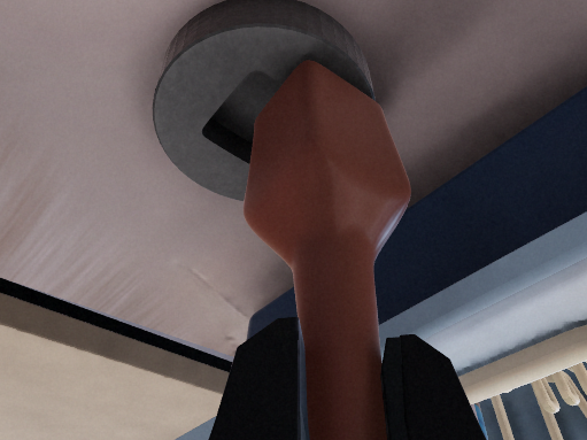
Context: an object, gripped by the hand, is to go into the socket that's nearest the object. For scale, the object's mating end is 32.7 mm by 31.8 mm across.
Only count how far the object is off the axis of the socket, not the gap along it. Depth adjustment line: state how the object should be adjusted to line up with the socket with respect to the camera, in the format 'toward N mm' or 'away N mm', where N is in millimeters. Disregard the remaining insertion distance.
away 7 mm

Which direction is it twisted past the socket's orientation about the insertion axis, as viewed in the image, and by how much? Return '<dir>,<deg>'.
counterclockwise,4

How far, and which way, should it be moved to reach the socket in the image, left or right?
17 mm left
